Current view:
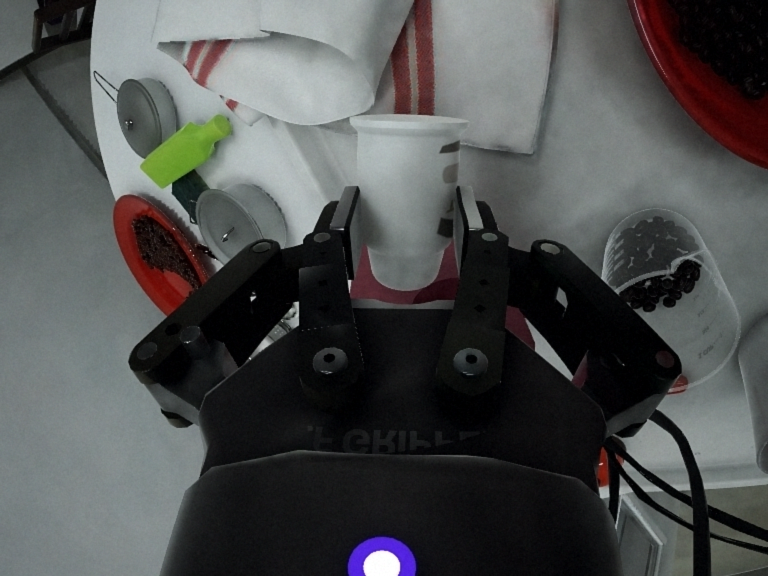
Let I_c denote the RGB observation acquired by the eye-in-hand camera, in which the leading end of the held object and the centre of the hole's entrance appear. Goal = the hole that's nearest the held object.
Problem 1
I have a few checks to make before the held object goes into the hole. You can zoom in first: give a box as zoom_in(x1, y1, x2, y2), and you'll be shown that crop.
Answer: zoom_in(200, 0, 610, 410)
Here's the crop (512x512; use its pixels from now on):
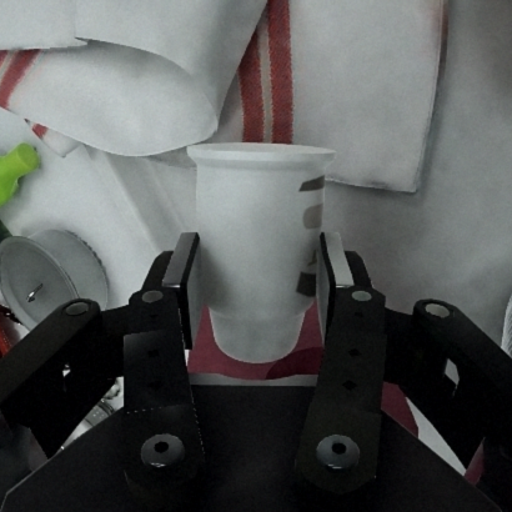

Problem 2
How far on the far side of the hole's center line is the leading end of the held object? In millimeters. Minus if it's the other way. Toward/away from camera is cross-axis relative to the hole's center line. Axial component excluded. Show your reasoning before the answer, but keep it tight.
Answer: Leading end at (255, 350), hole at (315, 375)
Gap along the axis ≈ 25.8 mm
Pushed straight in, it lands at (269, 405)
Its miss has a component of 19.5 px nearer to the camera
Scale that way ≈ 1.53 px/mm
Offset = 19.5 / 1.53 = 12.7 mm
=> -12.7

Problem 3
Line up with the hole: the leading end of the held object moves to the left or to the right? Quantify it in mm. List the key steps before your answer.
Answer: Leading end at (255, 350), hole at (315, 375)
Gap along the axis ≈ 25.8 mm
Pushed straight in, it lands at (269, 405)
Its miss has a component of 51.3 px to the left
Scale that way ≈ 2.52 px/mm
Offset = 51.3 / 2.52 = 20.4 mm
=> 20.4 mm right

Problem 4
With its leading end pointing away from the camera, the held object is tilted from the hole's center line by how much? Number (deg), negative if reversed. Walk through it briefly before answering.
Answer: If it were straight, the held object would be seen about 58° from end-on
It's seen about 63° from end-on
Its tail end leans 63 - 58 = 5° further from the camera, so its leading end points nearer to the camera
=> -5

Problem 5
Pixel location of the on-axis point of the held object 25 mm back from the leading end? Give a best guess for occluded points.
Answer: (257, 284)
